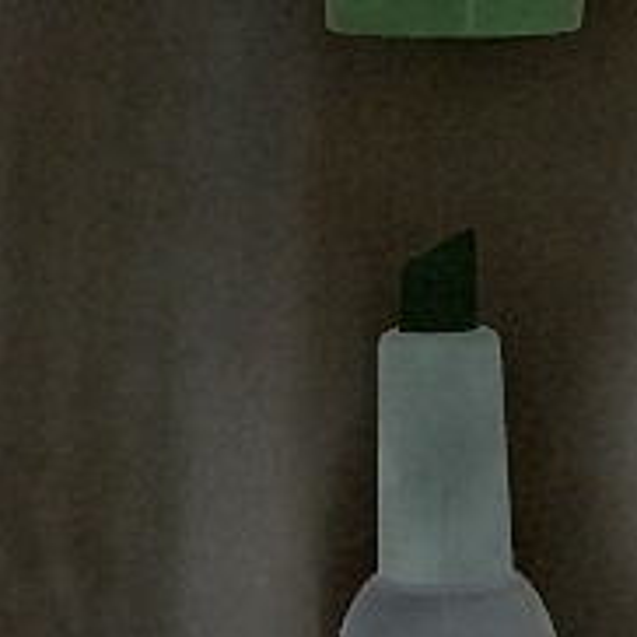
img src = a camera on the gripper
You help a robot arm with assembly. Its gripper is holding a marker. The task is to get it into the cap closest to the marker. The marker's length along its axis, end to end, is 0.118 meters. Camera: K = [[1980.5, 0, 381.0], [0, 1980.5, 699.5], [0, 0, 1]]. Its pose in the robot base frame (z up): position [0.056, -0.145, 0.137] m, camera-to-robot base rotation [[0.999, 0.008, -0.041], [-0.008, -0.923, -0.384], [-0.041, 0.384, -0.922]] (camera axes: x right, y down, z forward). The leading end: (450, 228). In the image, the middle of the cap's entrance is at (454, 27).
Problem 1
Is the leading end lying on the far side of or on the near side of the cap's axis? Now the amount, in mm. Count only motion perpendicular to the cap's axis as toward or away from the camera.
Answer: Unclear from this view: probably between 9 mm to the near side and 5 mm to the far side. A closer look or another angle would help.
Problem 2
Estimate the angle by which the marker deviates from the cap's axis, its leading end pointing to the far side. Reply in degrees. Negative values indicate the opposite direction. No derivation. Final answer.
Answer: 6
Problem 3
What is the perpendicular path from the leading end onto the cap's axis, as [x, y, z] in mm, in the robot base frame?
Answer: [0.2, 0.0, 2.6]
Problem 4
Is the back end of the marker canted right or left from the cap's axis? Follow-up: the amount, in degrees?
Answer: Right, 2 deg
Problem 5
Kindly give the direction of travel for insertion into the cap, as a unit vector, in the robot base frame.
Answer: [0.00, 1.00, 0.00]
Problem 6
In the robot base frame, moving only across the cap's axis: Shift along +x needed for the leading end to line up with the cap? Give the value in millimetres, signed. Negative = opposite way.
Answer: 0
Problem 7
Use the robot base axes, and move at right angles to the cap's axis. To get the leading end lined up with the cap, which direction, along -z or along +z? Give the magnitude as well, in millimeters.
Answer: Unclear from this view: somewhere between 0 mm and 14 mm +z. A closer look or another angle would help.
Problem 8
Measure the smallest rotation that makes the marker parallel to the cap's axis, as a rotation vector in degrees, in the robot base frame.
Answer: [6, 0, -2]
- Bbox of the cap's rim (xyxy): [344, 20, 563, 35]
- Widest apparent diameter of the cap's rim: 218 px
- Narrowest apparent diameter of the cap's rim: 15 px
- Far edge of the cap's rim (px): (454, 20)
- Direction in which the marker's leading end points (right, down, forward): [-0.03, -0.96, -0.28]
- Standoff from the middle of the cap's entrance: 13 mm
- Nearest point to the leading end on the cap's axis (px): (452, 234)
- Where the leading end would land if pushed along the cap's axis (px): (451, 25)
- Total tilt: 6 deg
